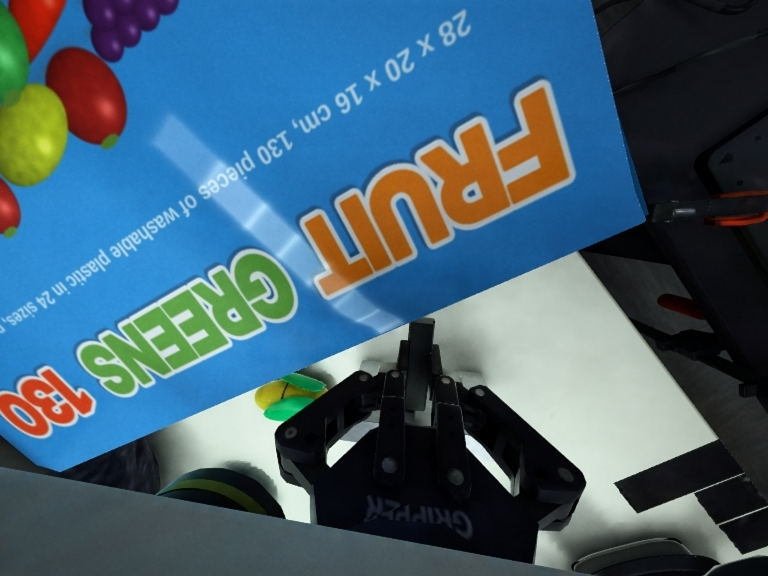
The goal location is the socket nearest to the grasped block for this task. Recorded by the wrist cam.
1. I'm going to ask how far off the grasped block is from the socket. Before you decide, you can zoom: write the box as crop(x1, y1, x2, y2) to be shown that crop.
crop(330, 290, 480, 440)
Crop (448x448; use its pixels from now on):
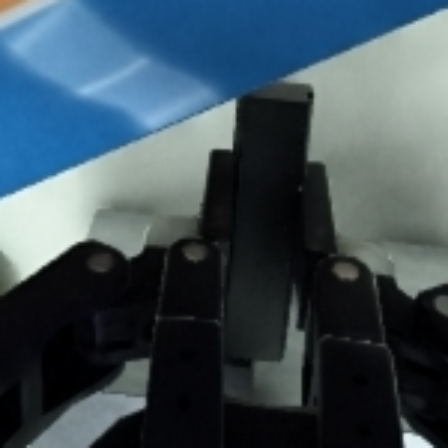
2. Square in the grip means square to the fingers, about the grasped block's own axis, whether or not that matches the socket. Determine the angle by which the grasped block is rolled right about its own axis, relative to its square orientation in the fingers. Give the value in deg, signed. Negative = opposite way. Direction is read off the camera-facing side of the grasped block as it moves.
-1
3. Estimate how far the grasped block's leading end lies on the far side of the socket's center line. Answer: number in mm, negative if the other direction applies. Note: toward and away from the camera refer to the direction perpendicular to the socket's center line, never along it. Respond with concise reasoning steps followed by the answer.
Leading end at (249, 338), socket at (214, 358)
Gap along the axis ≈ 10.0 mm
Pushed straight in, it lands at (246, 370)
Its miss has a component of 7.4 px to the near side
Scale that way ≈ 2.66 px/mm
Offset = 7.4 / 2.66 = 2.8 mm
So: -2.8
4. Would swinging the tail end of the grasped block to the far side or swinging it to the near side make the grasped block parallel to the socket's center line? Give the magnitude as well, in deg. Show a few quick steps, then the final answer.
Leading end at (249, 338)
50 mm back along its center line: (268, 158)
If it were straight, that would be at (267, 163)
The difference has a component of 5.4 px to the far side
At about 1.83 px/mm, that's 5.4 / 1.83 = 3.0 mm
Its tail end leans asin(3.0 / 50) = 3° that way, so its leading end points to the near side
So: 3 deg to the near side
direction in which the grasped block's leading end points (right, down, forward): [-0.07, 0.98, 0.19]
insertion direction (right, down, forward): [-0.06, 0.97, 0.25]
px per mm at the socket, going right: 3.7
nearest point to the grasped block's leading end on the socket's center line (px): (217, 326)
